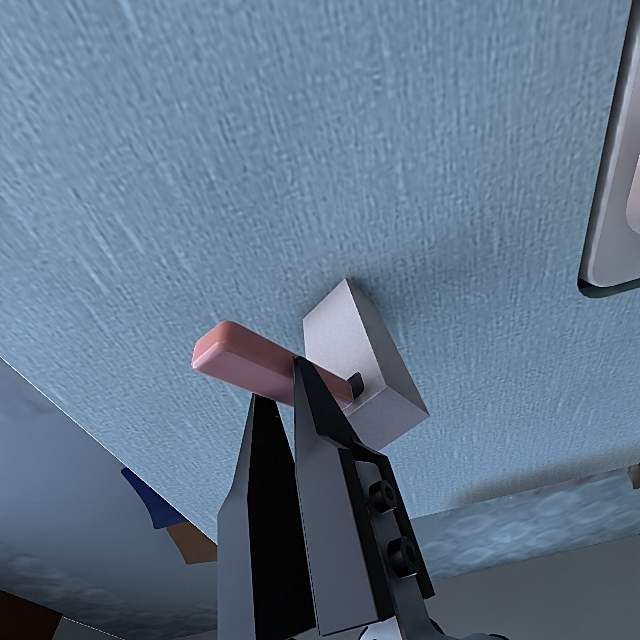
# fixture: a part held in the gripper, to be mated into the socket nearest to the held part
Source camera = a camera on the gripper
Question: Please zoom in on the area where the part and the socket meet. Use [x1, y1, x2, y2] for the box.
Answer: [220, 280, 460, 520]
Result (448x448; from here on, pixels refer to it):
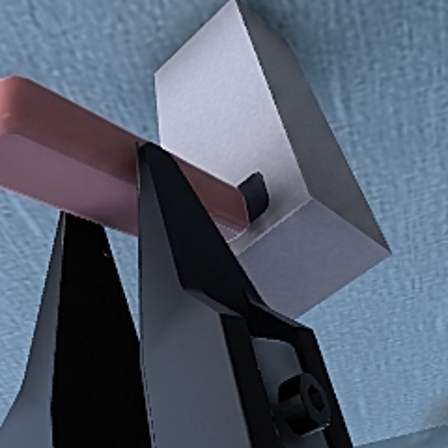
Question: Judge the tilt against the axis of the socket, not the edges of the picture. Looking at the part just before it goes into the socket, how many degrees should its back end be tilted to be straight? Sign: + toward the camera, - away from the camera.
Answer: -12°
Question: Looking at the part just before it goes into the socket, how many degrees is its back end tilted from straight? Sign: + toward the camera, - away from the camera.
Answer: +12°
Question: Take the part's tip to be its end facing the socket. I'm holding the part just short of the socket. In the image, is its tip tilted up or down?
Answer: Up
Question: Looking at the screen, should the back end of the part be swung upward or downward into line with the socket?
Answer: upward
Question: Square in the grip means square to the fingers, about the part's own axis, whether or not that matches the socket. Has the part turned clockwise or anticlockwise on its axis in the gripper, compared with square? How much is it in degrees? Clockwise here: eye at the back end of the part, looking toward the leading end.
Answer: 7° clockwise
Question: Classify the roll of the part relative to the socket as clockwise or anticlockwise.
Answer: Clockwise
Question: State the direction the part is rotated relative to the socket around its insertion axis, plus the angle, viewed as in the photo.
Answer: clockwise, 11°
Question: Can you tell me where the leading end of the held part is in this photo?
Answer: [220, 226]
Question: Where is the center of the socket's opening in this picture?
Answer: [233, 212]
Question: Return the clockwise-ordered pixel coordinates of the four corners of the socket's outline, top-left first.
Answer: [199, 217], [260, 167], [271, 206], [205, 258]
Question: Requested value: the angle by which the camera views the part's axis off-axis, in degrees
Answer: 42
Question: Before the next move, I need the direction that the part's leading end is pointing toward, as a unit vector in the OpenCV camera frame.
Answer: [0.65, 0.44, 0.62]
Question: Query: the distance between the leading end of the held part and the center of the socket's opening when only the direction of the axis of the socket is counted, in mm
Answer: 1
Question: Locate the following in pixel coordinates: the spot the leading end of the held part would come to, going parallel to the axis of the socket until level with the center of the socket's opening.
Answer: [225, 229]
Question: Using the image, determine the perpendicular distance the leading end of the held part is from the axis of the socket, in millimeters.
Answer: 4
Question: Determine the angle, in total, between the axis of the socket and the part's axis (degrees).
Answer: 13
